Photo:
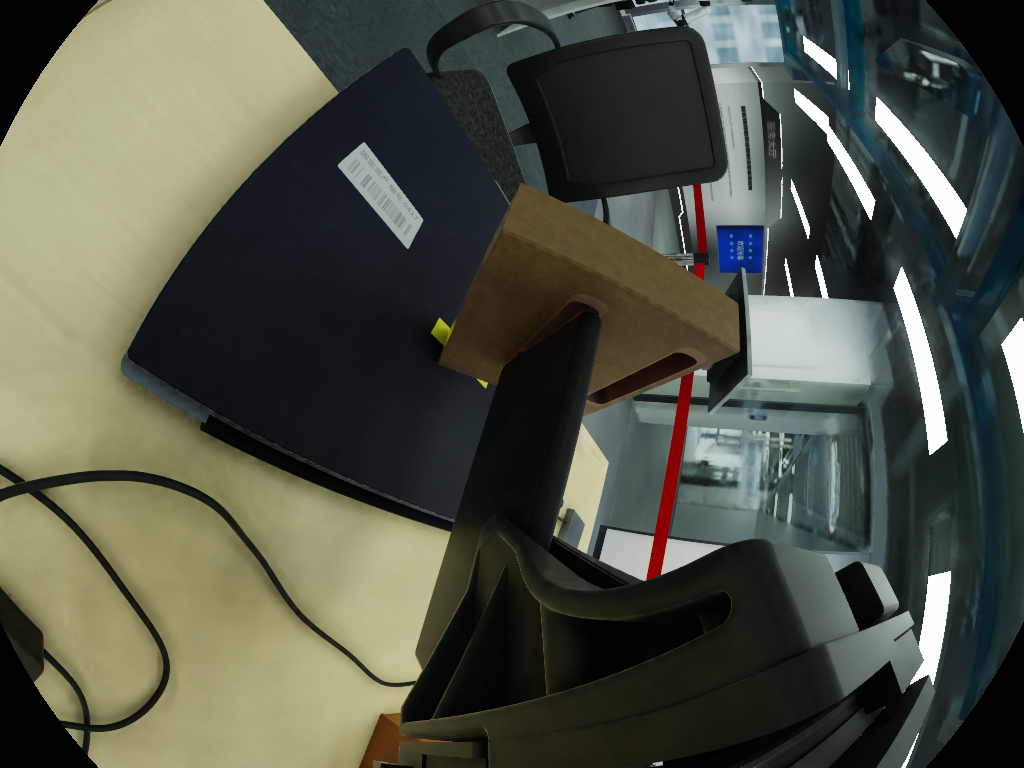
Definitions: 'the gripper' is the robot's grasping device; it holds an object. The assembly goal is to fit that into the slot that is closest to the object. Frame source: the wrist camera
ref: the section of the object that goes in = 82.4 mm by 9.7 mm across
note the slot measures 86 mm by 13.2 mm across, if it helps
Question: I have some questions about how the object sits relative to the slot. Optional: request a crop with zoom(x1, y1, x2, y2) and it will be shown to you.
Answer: zoom(410, 250, 750, 590)
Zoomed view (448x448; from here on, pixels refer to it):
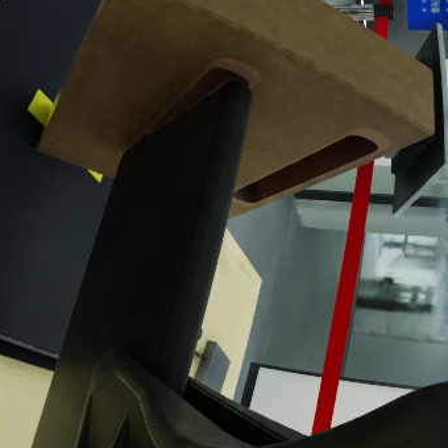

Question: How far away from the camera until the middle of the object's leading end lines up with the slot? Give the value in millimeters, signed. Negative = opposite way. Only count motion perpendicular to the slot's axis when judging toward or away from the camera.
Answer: 3

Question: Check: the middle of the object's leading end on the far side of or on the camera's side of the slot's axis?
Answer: Camera's side

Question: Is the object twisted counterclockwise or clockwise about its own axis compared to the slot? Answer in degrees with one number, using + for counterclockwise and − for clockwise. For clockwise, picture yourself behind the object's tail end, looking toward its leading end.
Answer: -5

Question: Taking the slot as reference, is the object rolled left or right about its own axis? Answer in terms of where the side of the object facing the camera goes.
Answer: Right

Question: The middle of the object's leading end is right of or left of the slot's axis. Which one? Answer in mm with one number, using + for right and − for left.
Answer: 0

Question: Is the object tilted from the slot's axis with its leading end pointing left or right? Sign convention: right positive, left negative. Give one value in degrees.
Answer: 1

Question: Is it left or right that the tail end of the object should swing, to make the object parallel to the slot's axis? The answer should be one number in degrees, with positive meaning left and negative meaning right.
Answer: -1

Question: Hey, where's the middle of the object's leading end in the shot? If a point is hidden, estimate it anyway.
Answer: [178, 123]

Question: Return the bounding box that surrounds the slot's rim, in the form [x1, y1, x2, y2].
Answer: [125, 70, 249, 162]

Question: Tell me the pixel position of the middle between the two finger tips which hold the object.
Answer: [126, 361]

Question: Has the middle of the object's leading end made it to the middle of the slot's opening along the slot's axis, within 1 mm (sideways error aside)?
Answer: Yes

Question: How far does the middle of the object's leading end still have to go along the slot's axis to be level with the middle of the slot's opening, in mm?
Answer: 1 mm

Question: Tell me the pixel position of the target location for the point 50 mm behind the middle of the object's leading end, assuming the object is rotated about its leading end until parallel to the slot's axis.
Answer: [142, 261]

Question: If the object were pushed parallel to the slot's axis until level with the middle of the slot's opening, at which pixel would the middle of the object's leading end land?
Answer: [178, 122]

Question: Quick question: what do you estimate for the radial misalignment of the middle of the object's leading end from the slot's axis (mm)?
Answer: 3 mm
